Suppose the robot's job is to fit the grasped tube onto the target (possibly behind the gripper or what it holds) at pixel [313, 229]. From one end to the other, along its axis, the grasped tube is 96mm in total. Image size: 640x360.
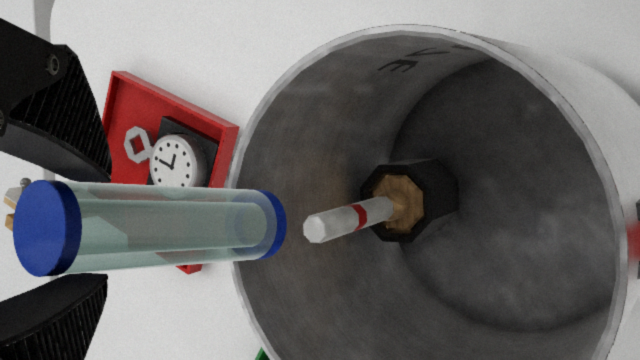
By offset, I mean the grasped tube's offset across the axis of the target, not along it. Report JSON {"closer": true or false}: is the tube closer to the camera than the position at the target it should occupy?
{"closer": false}
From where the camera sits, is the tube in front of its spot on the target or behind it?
behind
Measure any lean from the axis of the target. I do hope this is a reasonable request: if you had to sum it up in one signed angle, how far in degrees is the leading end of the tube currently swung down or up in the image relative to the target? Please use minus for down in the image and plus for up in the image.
-9°
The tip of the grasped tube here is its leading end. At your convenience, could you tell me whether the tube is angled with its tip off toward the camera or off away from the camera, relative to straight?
Toward
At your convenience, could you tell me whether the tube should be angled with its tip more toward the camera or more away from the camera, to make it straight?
Away
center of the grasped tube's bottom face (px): x=260, y=224
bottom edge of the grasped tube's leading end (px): x=266, y=258
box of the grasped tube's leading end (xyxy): [235, 189, 287, 259]
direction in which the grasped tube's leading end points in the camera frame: [0.60, 0.04, 0.80]
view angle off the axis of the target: 34°
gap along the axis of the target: 29.2 mm
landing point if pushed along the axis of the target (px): x=300, y=213
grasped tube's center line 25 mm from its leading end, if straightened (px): x=219, y=235
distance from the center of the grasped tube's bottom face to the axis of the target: 9.5 mm
